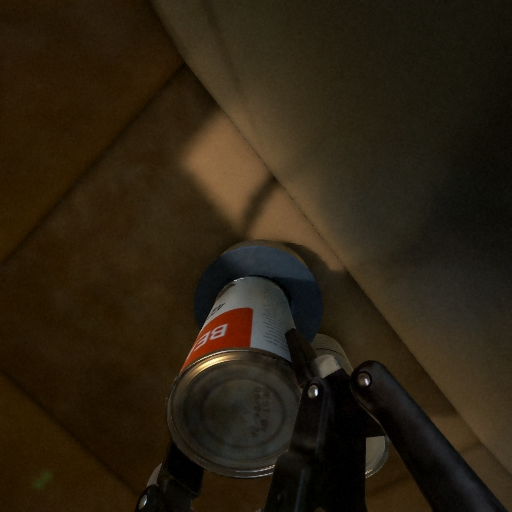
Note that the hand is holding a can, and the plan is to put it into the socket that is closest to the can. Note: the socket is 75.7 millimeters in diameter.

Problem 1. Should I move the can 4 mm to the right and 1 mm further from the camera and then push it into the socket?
Not yet. Tilt the can's back end 2.8° to the left, pivoting on its leading end. Then make that move, and push it straight in.

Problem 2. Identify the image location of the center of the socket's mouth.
(256, 310)

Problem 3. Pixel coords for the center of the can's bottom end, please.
(251, 312)

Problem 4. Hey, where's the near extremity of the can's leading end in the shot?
(258, 276)

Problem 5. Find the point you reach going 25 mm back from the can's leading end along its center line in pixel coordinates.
(250, 325)

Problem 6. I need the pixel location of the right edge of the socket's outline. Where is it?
(293, 317)

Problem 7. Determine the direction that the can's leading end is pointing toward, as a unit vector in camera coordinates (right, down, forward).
[0.02, -0.20, 0.98]

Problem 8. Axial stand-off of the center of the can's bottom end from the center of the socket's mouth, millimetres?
10 mm

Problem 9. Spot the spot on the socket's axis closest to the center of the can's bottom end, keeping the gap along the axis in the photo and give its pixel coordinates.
(256, 314)

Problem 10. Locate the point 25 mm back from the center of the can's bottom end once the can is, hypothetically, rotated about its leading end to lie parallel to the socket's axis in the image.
(249, 325)

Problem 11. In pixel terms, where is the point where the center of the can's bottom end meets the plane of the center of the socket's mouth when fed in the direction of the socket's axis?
(252, 308)
